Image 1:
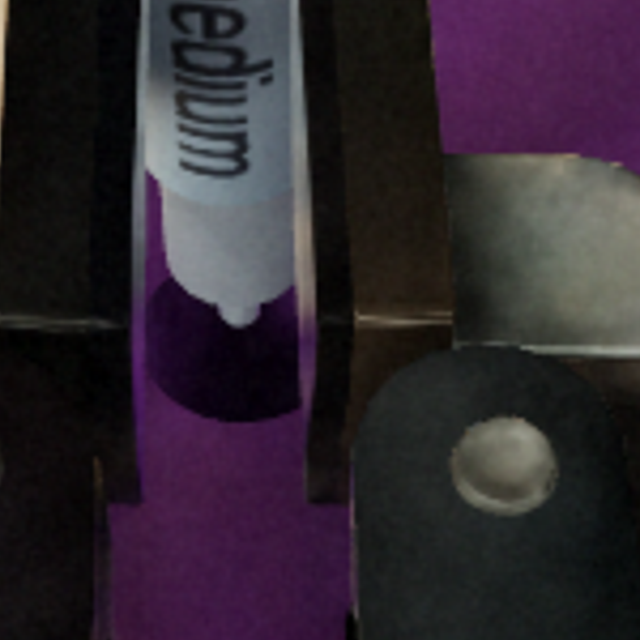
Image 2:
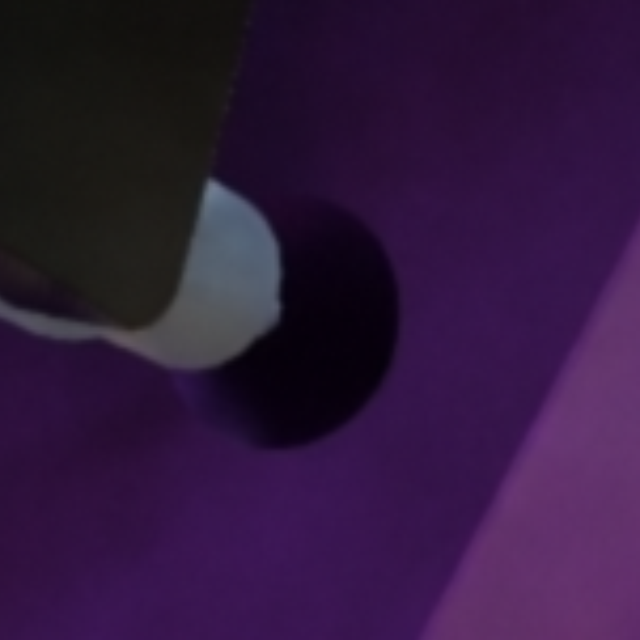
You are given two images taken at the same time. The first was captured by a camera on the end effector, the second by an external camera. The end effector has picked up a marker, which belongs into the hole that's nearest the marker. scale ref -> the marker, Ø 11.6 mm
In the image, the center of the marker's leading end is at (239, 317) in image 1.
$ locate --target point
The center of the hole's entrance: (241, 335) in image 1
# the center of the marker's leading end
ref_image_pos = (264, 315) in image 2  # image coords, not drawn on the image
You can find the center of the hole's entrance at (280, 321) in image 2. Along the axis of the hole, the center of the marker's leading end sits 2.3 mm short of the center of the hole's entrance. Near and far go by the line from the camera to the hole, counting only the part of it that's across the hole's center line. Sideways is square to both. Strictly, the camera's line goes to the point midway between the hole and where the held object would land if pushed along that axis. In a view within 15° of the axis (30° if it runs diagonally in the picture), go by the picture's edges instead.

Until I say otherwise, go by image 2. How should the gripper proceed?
It's lined up and straight, so guide it straight in.
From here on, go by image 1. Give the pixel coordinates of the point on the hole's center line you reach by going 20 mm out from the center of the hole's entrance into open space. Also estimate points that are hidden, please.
(239, 168)
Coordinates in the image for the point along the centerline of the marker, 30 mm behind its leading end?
(230, 54)
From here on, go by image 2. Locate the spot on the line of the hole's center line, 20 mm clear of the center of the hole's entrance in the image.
(115, 244)
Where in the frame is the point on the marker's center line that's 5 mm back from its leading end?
(227, 295)
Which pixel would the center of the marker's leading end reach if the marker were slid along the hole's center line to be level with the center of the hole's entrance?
(281, 323)
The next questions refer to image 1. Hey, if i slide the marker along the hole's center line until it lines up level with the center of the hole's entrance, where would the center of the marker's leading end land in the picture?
(240, 334)
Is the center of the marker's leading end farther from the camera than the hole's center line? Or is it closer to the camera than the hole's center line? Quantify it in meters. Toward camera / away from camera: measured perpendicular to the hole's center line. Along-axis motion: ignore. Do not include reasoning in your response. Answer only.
0.000 m
